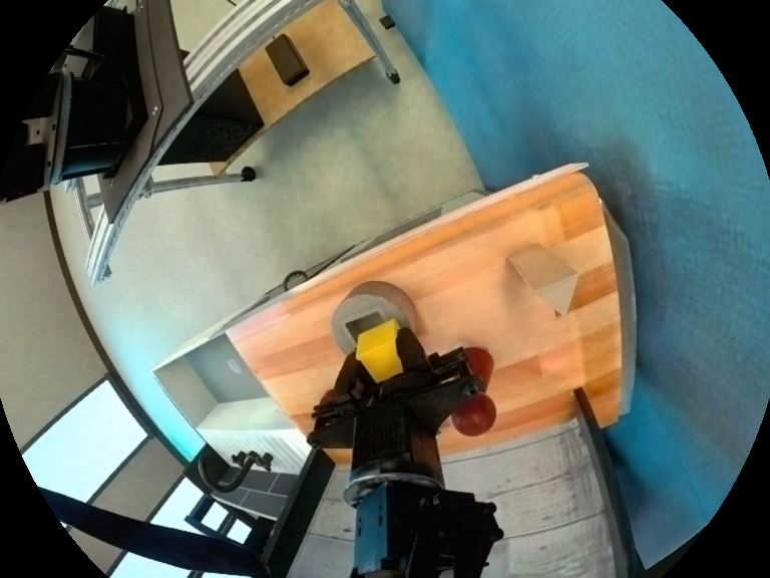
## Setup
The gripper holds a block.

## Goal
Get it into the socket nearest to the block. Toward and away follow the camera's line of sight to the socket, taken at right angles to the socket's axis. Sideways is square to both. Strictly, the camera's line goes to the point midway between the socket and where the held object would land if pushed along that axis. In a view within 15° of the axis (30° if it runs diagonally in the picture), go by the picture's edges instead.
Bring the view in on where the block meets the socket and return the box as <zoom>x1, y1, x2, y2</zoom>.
<zoom>320, 270, 490, 440</zoom>
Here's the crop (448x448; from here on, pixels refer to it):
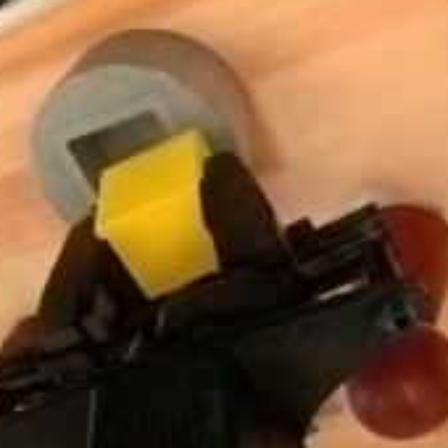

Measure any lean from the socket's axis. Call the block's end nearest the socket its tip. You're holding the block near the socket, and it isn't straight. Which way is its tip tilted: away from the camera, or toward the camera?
away

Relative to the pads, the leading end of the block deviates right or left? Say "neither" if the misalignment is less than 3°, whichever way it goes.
neither

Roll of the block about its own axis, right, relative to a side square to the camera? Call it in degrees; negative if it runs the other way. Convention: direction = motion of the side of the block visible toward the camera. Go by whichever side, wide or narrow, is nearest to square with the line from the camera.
-26

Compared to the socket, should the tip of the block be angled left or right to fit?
Right.

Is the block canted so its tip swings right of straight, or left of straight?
Left

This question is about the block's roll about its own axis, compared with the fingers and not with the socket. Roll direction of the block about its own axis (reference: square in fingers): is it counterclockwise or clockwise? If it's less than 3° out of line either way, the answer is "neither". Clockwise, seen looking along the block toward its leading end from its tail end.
neither

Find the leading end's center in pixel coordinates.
[172, 189]

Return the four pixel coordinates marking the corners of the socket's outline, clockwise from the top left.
[64, 142], [153, 108], [201, 196], [113, 224]

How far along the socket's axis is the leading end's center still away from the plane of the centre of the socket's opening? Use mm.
5 mm

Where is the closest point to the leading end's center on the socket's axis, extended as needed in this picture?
[127, 178]

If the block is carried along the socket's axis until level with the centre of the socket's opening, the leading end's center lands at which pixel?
[176, 179]
